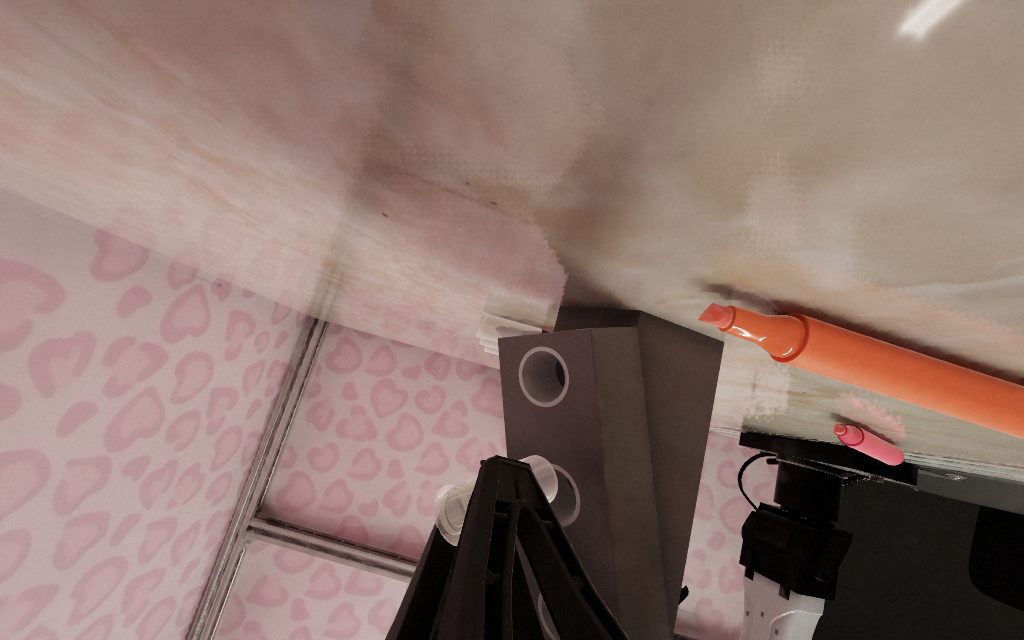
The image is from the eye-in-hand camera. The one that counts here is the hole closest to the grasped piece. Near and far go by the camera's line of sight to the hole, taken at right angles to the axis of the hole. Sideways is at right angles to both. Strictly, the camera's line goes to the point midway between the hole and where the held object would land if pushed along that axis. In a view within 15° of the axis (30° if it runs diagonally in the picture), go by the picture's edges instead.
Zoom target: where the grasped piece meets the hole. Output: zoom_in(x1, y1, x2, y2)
zoom_in(400, 350, 610, 560)
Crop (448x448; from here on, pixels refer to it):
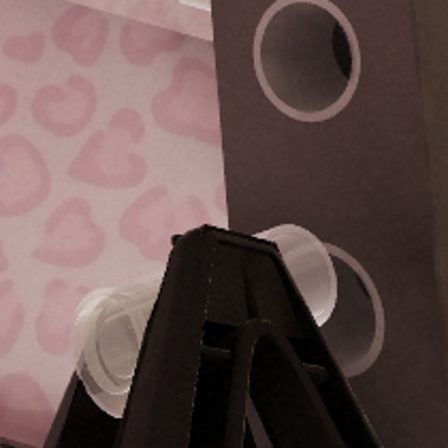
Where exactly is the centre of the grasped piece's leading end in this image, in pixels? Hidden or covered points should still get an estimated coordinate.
(296, 276)
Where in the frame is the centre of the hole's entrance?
(326, 308)
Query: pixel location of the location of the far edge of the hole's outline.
(289, 329)
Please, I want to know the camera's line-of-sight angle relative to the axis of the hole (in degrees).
39
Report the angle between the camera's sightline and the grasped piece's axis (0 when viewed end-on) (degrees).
42
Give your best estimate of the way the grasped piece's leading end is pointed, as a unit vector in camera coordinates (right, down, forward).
[0.67, 0.04, 0.74]
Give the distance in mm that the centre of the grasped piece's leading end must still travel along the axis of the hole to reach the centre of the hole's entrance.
6.0 mm
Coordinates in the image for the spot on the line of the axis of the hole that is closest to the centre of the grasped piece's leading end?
(304, 321)
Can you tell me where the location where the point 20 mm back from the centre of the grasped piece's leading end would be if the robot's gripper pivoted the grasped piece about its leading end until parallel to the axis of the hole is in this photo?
(210, 321)
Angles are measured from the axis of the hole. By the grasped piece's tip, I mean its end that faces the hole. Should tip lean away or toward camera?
away
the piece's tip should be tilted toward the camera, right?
no
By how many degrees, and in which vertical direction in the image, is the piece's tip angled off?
4° down
